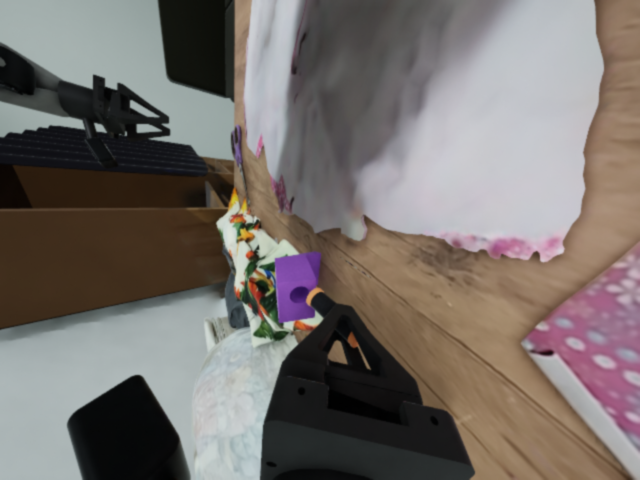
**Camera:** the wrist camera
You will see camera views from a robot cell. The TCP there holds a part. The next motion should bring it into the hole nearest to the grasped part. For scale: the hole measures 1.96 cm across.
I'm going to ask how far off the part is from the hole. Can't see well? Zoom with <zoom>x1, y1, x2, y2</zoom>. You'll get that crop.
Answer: <zoom>250, 260, 360, 370</zoom>
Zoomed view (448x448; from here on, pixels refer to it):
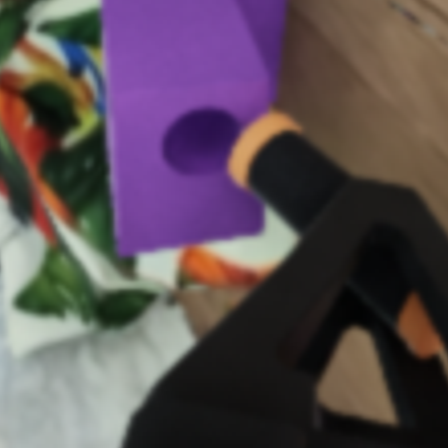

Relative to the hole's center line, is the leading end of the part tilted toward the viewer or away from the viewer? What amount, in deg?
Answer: Toward, 15 deg

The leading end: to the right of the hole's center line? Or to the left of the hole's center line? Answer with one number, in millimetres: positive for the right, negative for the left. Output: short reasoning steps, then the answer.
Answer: Leading end at (259, 146), hole at (203, 142)
Gap along the axis ≈ 5.6 mm
Pushed straight in, it lands at (253, 132)
Its miss has a component of 51.6 px to the right
Scale that way ≈ 4.18 px/mm
Offset = 51.6 / 4.18 = 12.3 mm
Answer: 12.3

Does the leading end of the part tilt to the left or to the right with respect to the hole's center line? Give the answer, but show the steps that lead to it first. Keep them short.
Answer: Leading end at (259, 146)
30 mm back along its center line: (350, 226)
If it were straight, that would be at (292, 236)
The difference has a component of 59.9 px to the right
At about 4.81 px/mm, that's 59.9 / 4.81 = 12.5 mm
Its rear end leans asin(12.5 / 30) = 25° that way, so its leading end points to the left
Answer: Left

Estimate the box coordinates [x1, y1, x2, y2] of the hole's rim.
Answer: [161, 107, 242, 176]

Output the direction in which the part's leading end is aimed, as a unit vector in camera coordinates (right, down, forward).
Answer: [-0.67, -0.39, 0.63]

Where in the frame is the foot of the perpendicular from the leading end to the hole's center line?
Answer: (206, 157)
